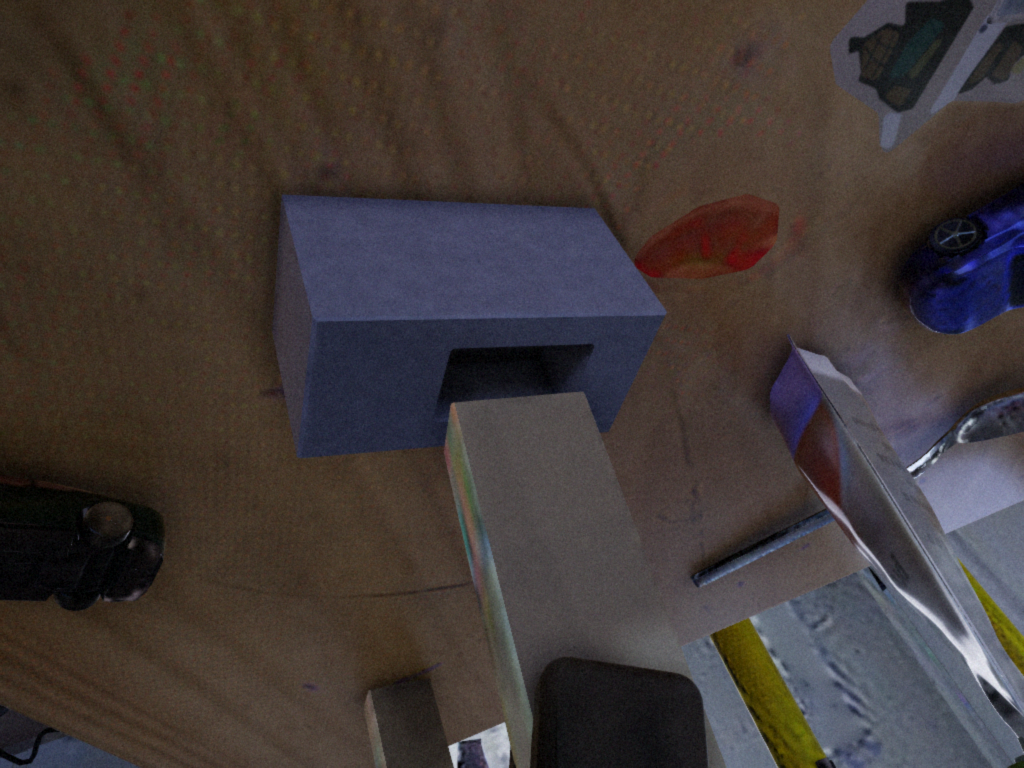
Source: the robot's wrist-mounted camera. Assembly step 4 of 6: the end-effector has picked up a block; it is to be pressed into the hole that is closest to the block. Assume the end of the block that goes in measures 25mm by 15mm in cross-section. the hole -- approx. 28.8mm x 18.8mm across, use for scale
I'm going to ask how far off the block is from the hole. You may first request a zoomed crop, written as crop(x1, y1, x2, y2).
crop(330, 230, 770, 670)
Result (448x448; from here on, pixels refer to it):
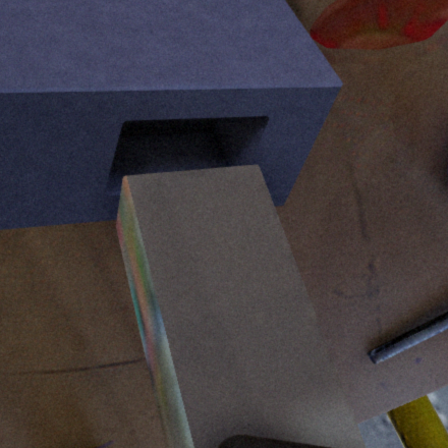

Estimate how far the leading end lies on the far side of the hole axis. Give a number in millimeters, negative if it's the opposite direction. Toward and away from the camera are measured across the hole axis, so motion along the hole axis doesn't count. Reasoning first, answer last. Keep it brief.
Leading end at [185, 194], hole at [186, 156]
Gap along the axis ≈ 6.7 mm
Pushed straight in, it lands at [174, 168]
Its miss has a component of 6.1 px away from the camera
Scale that way ≈ 3.44 px/mm
Offset = 6.1 / 3.44 = 1.8 mm
Final answer: 1.8

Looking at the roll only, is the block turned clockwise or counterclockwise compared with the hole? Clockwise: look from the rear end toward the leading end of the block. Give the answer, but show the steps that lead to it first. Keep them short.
Across its leading end, its midline runs from [118, 200] to [250, 188]
Matched to the hole, that would run from [119, 195] to [248, 194]
So it's rolled about 7° counterclockwise
Final answer: counterclockwise

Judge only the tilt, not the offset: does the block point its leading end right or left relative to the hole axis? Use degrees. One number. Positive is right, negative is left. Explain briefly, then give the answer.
Leading end at [185, 194]
30 mm back along its center line: [229, 343]
If it were straight, that would be at [247, 333]
The difference has a component of 20.9 px left
At about 6.33 px/mm, that's 20.9 / 6.33 = 3.3 mm
Its rear end leans asin(3.3 / 30) = 6° that way, so its leading end points right
Final answer: 6

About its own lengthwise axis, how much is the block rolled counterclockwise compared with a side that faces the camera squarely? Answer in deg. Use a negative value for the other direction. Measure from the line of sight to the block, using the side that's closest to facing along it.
-18

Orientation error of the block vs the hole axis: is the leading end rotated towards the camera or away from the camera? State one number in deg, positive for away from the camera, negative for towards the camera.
-2

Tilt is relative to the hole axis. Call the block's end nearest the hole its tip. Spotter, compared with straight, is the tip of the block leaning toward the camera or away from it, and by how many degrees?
Toward the camera, 2°

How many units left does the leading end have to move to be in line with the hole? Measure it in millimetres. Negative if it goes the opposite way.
-3.0

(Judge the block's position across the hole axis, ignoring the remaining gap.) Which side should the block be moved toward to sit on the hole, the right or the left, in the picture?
right
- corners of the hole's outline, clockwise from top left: [123, 120], [270, 115], [240, 186], [103, 196]
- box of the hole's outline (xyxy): [103, 115, 270, 196]
